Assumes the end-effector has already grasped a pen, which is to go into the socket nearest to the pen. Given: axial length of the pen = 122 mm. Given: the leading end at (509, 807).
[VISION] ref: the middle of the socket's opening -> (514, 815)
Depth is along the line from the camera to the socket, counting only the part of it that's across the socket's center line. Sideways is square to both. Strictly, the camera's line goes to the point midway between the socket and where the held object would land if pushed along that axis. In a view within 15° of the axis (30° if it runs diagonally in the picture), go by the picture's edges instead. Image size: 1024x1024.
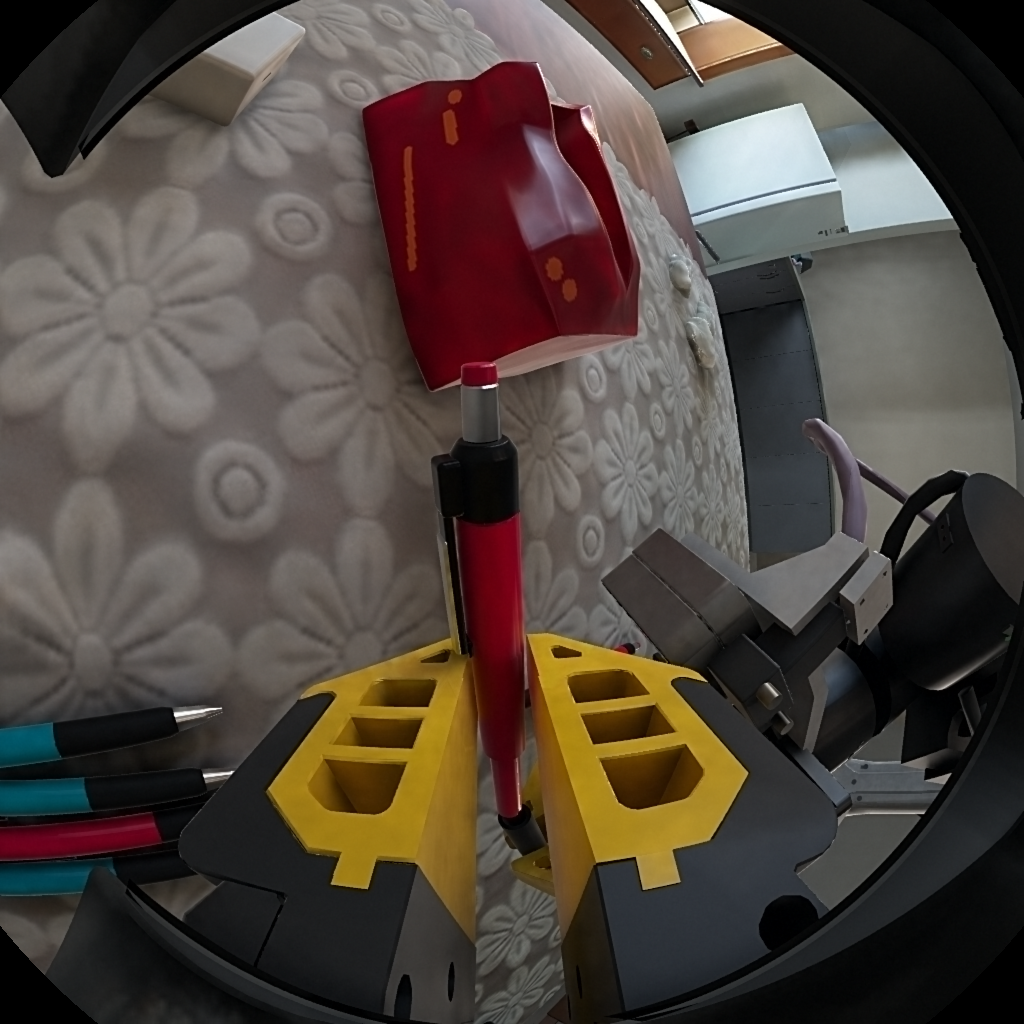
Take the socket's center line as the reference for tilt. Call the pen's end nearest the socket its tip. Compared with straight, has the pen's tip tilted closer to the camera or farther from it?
Farther from the camera.
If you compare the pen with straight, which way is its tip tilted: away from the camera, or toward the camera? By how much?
Away from the camera, 6.7 degrees
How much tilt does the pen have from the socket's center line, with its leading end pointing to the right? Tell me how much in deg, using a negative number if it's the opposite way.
-10.4
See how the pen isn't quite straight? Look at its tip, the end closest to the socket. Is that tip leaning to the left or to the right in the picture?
Left
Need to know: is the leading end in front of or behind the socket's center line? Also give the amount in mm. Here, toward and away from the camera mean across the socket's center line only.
0.0 mm
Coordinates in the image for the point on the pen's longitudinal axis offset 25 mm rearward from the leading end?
(505, 765)
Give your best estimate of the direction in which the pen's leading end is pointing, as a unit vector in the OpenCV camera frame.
[0.03, 0.90, 0.43]
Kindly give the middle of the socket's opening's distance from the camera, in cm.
15.1 cm
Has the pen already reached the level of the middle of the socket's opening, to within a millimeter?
No
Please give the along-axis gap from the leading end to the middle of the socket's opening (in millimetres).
6.3 mm
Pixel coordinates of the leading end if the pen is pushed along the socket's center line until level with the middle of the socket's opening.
(514, 815)
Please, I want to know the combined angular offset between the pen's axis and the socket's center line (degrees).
12.4 degrees
